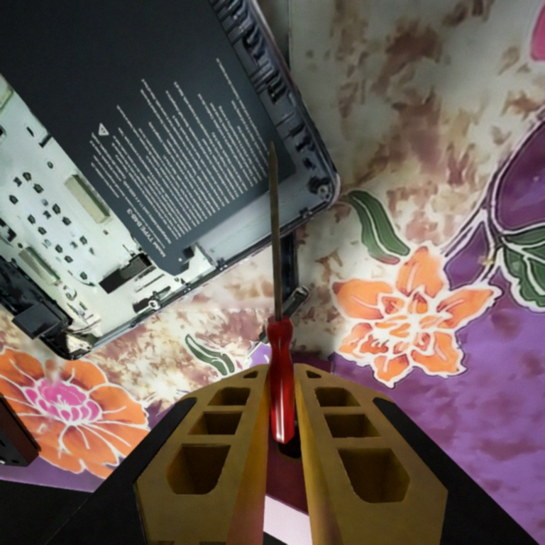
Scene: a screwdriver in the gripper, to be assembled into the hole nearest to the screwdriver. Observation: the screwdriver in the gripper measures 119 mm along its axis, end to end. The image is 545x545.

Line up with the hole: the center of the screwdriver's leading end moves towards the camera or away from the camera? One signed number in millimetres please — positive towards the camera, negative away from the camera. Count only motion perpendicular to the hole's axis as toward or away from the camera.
-3.1

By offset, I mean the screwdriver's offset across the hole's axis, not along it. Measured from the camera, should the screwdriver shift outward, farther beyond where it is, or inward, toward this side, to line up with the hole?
Outward

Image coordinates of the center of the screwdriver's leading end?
x=283, y=435

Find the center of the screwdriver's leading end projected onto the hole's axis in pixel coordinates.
x=292, y=427

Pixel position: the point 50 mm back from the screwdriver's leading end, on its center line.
x=279, y=338

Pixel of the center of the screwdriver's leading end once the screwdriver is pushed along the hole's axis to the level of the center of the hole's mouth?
x=284, y=445

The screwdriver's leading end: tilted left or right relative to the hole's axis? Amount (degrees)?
Left, 1 degree

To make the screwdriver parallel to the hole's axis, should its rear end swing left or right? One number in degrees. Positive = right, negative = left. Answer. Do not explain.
-1

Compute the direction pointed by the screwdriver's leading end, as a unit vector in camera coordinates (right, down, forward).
[0.04, 0.97, 0.24]

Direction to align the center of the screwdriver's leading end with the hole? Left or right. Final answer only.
Right

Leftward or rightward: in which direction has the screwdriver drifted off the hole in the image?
Leftward

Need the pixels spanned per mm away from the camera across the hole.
2.4

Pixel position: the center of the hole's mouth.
x=292, y=437

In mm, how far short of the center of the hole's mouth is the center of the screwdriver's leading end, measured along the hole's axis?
7.0 mm

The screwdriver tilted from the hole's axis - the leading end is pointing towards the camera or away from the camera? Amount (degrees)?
Towards, 6 degrees

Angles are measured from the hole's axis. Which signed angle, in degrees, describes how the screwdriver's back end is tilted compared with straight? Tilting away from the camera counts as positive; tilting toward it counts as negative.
+6°

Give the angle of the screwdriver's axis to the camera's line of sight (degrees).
36 degrees

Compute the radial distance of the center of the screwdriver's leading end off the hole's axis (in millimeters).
5.4 mm

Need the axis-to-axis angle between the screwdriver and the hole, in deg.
6 degrees
